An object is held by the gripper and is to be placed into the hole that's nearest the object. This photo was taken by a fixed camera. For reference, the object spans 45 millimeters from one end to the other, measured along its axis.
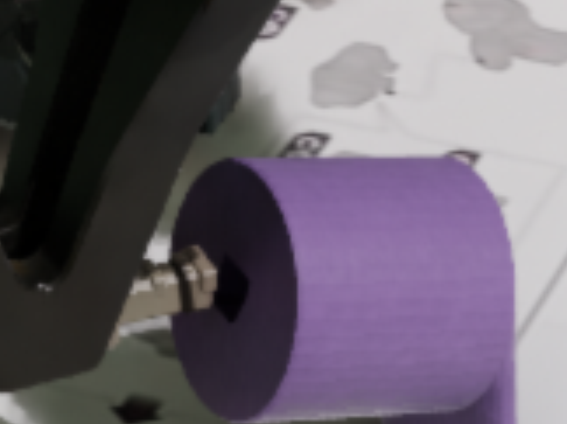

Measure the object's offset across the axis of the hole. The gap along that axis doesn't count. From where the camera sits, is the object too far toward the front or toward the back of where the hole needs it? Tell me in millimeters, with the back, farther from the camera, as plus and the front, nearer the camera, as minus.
+1.9 mm
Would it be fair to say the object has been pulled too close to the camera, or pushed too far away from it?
pushed
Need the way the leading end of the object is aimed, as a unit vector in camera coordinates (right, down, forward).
[0.89, -0.22, 0.40]
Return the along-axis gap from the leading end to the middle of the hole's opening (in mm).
2.1 mm
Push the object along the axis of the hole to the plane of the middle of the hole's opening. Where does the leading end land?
[222, 278]
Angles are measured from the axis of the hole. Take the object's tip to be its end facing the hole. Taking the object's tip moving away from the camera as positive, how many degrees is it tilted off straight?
-10°
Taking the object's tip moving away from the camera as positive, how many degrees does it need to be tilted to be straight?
10°
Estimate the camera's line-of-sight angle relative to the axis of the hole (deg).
60°
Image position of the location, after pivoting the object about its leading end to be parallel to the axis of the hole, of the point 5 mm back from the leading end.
[171, 280]
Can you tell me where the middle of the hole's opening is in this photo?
[230, 291]
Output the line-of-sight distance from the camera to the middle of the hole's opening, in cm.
41.2 cm
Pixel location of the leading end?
[207, 278]
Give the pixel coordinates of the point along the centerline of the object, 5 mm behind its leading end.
[169, 287]
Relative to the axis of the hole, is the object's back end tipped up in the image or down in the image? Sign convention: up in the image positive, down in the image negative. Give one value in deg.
-10
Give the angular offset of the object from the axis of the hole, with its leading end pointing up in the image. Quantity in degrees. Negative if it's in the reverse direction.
10
